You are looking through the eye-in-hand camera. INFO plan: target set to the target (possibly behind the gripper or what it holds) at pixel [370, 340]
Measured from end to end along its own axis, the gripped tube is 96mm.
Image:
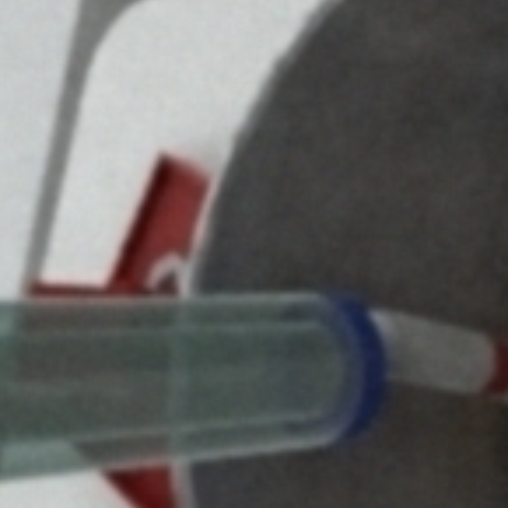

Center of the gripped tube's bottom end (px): [336, 368]
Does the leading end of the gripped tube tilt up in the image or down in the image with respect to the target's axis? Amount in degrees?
11° up
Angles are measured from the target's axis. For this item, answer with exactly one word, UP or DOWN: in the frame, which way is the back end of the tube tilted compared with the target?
DOWN
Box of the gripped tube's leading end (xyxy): [288, 294, 387, 443]
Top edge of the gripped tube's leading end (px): [342, 294]
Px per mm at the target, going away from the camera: 3.5
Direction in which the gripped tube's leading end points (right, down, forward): [0.68, 0.06, 0.73]
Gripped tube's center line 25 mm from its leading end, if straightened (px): [233, 347]
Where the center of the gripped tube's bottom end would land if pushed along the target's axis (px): [362, 373]
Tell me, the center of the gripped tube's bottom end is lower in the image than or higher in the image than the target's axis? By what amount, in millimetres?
6 mm lower
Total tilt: 11°
